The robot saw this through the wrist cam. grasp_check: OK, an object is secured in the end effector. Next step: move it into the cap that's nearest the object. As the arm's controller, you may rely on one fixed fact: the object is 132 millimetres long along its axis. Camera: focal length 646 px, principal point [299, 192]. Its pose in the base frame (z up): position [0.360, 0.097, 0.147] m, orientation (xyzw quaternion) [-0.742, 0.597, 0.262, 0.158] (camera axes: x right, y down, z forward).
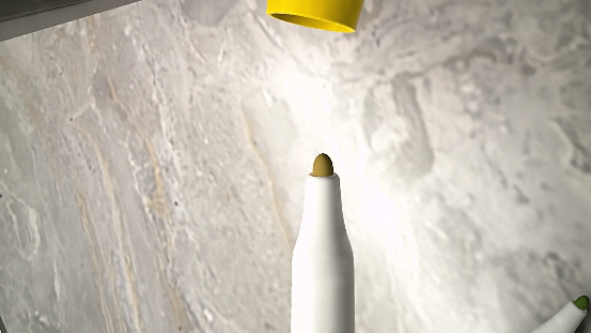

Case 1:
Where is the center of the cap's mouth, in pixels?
[311, 22]
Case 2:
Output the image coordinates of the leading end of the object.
[323, 153]
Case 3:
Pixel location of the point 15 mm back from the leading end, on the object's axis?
[322, 268]
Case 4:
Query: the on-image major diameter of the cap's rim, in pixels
80
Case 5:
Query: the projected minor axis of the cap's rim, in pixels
9
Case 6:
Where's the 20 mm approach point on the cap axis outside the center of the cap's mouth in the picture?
[279, 187]
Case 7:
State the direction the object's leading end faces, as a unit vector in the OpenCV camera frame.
[-0.01, -0.97, -0.24]
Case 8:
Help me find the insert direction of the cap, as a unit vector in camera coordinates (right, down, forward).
[0.19, -0.97, -0.14]
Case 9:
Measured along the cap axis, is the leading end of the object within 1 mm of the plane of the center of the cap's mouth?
no
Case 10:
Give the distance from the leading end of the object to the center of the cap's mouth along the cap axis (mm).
14.9
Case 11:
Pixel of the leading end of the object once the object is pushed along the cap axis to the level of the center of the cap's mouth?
[347, 30]
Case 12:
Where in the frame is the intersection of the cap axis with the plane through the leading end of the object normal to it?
[287, 146]
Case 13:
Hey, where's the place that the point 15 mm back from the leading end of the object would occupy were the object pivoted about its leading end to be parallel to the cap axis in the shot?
[299, 270]
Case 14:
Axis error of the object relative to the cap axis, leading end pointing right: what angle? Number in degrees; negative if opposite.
-11
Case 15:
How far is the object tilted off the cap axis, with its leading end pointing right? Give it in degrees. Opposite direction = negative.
-11
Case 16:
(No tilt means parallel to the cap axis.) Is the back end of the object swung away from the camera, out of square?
Yes
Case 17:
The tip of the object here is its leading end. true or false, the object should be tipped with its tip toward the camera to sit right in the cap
false
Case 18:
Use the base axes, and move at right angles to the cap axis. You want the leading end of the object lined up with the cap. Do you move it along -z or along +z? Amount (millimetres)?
2.6 mm +z
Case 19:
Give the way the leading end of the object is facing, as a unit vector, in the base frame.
[0.99, 0.11, 0.12]
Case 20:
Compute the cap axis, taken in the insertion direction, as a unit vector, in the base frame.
[1.00, 0.00, -0.07]
